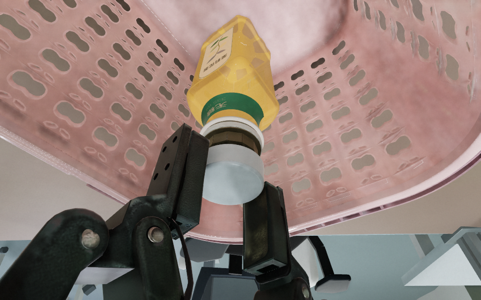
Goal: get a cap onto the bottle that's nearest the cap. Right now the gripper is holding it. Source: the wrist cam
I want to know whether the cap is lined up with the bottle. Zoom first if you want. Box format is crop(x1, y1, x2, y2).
crop(210, 90, 310, 190)
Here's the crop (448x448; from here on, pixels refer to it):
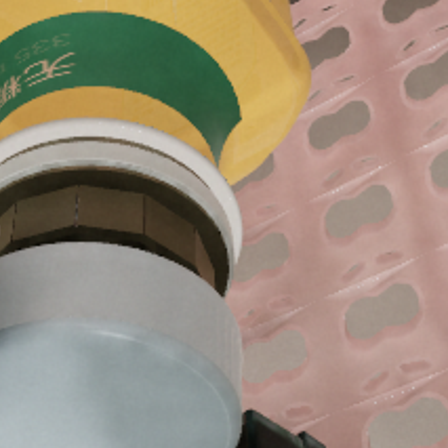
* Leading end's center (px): (87, 351)
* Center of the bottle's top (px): (91, 316)
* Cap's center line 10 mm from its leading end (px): (84, 414)
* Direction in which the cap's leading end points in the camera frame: [0.01, -0.71, 0.70]
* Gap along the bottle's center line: 8.8 mm
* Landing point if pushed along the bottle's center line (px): (90, 300)
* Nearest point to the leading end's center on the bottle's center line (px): (88, 366)

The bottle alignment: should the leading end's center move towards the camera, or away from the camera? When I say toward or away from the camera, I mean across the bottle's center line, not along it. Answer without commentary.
Away

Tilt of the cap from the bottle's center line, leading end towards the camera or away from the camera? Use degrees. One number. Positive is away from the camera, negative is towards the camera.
0
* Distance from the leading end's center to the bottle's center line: 3.1 mm
